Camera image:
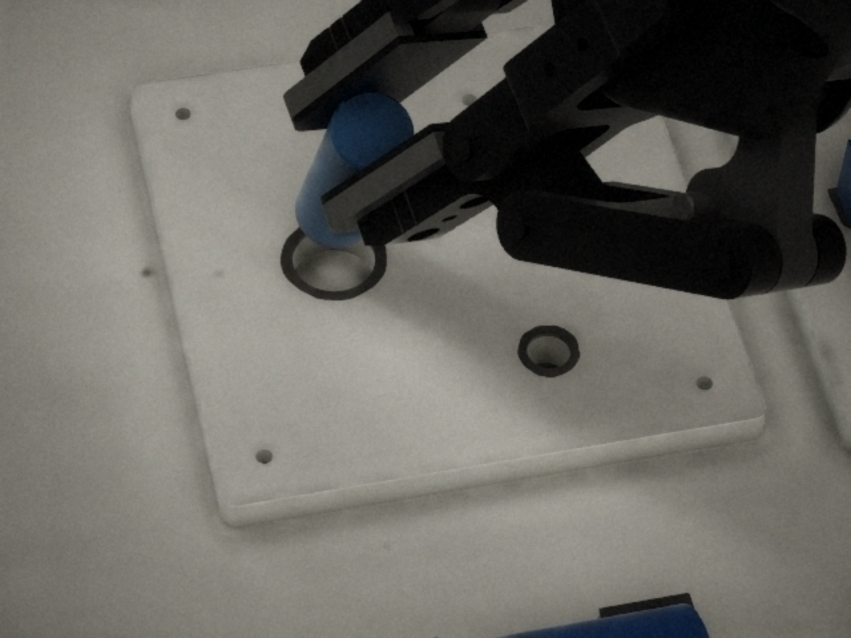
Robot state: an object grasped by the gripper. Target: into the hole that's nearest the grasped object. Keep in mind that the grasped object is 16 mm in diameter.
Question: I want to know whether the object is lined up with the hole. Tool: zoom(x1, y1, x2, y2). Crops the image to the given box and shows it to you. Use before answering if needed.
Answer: zoom(70, 0, 590, 520)
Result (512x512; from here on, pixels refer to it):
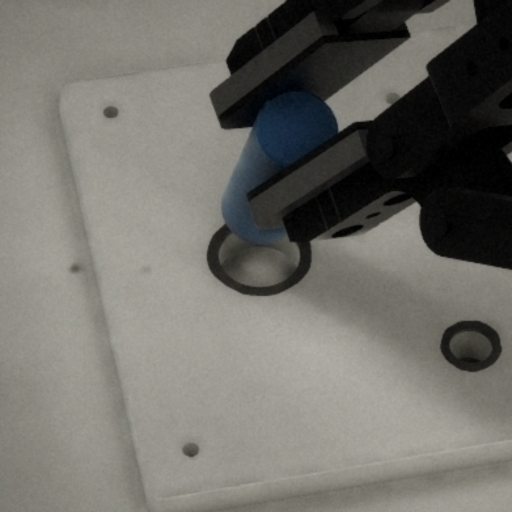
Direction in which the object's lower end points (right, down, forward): [-0.18, 0.27, 0.95]
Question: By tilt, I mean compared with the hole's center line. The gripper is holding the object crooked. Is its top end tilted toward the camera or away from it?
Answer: toward
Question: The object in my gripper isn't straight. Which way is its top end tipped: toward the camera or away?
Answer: Toward the camera.
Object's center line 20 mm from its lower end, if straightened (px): (260,145)
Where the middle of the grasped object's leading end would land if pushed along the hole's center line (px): (258,255)
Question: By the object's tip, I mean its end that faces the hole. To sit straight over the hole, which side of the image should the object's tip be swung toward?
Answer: Right
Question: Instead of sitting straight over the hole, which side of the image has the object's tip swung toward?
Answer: Left
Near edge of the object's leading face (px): (256,245)
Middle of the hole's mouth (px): (259,254)
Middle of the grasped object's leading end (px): (259,208)
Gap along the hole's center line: 15.7 mm
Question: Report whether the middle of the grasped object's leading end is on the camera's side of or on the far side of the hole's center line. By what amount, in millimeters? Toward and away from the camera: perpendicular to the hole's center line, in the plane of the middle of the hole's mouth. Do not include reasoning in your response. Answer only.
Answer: 0.2 mm to the camera's side
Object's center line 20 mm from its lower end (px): (274,177)
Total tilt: 23 deg
